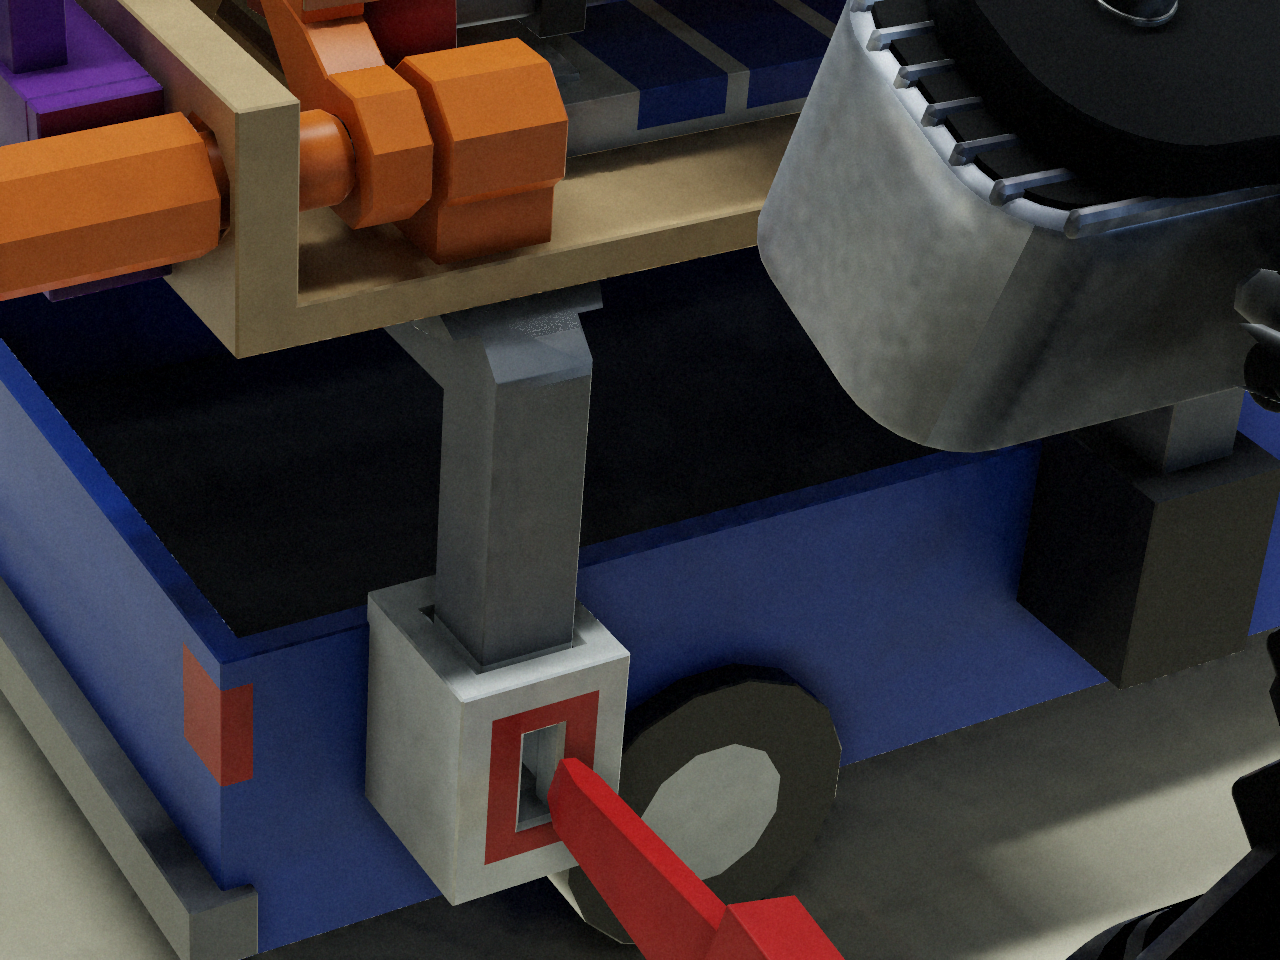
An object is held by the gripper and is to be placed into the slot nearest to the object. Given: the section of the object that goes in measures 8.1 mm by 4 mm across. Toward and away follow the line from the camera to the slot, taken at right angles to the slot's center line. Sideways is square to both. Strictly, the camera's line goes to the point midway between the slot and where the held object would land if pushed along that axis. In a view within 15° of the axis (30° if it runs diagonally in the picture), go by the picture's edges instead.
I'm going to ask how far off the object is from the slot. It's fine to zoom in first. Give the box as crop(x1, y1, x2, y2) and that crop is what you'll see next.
crop(350, 570, 710, 930)
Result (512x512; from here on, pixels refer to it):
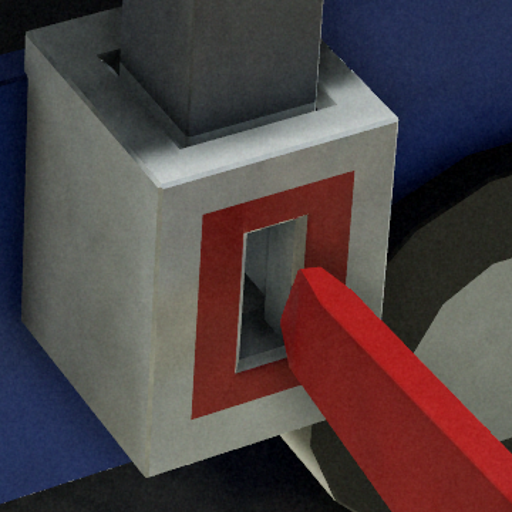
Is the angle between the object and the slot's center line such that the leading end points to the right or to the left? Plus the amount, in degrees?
Right, 3°
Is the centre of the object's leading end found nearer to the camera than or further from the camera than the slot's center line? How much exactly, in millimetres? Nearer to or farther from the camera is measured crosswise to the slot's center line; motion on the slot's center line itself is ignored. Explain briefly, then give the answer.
Leading end at (298, 294), slot at (271, 294)
Gap along the axis ≈ 3.8 mm
Pushed straight in, it lands at (275, 268)
Its miss has a component of 16.9 px nearer to the camera
Scale that way ≈ 8.24 px/mm
Offset = 16.9 / 8.24 = 2.1 mm
=> Nearer, 2.1 mm
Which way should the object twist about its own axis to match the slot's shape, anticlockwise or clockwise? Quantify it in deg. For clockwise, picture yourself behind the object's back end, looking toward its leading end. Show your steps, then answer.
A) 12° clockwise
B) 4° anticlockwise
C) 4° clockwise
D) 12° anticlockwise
Across its leading end, its midline runs from (285, 295) to (310, 293)
Matched to the slot, that would run from (285, 298) to (311, 291)
So it's rolled about 12° clockwise
=> D
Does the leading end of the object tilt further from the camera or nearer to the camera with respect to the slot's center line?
Nearer
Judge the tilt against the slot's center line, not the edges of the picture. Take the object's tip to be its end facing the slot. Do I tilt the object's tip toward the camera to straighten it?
No.
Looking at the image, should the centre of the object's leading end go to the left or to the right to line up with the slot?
Left
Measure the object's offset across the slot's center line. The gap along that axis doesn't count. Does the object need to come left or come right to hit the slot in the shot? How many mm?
Left, 1.6 mm
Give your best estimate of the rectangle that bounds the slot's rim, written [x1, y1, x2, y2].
[239, 221, 304, 366]
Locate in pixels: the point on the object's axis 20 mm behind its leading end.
(417, 458)
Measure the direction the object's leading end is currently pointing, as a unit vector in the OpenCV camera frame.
[-0.48, -0.56, 0.67]
